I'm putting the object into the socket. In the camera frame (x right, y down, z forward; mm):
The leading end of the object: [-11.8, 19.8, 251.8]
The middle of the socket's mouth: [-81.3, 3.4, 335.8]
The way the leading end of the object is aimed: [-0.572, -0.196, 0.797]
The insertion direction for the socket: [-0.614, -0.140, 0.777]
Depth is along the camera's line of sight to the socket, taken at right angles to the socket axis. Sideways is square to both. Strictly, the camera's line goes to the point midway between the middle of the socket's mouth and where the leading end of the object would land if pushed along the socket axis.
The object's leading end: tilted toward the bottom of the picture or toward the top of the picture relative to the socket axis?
up
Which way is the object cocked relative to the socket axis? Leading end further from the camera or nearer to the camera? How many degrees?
further, 1°
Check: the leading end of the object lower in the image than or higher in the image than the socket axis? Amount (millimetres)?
lower, 0.1 mm
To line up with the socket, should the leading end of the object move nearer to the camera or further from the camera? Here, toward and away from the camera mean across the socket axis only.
nearer
